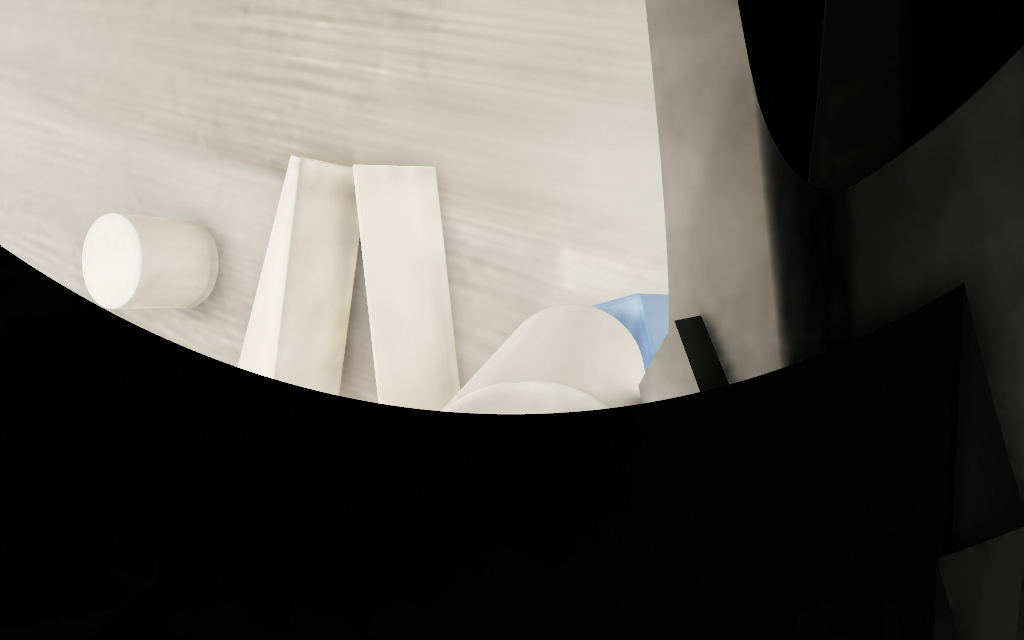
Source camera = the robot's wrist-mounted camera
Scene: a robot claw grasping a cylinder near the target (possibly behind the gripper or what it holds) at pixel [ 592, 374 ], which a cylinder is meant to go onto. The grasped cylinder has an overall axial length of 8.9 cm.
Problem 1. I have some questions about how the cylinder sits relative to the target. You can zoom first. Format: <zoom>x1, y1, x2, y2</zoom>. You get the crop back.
<zoom>340, 190, 780, 630</zoom>
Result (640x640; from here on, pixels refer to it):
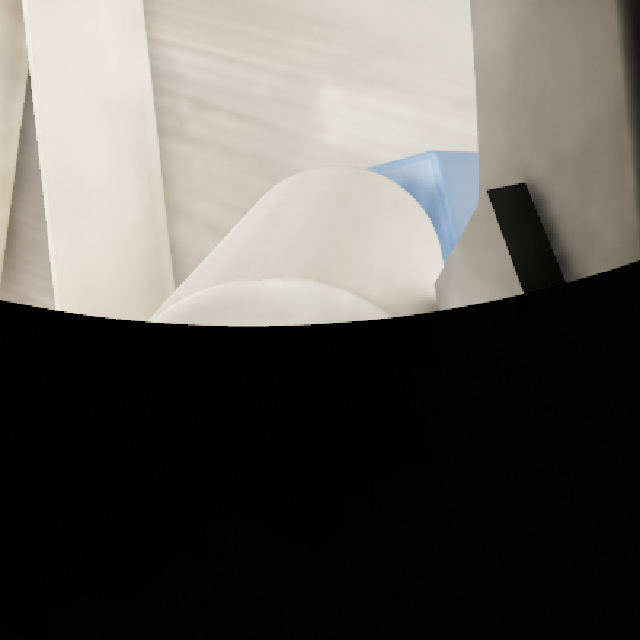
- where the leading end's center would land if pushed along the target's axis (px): [368, 264]
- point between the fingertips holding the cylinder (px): [289, 358]
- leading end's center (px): [337, 268]
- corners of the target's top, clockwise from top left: [262, 195], [436, 147], [482, 346], [303, 381]
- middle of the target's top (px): [367, 267]

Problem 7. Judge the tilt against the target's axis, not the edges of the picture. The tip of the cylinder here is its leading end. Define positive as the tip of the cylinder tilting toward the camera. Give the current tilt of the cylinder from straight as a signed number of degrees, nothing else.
-23

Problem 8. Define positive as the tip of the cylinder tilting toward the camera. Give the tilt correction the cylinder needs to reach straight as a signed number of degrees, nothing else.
23
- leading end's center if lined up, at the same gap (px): [336, 272]

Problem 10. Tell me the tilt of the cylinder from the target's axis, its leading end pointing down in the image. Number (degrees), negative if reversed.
-9

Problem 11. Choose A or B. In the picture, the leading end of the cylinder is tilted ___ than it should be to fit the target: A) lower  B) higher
B
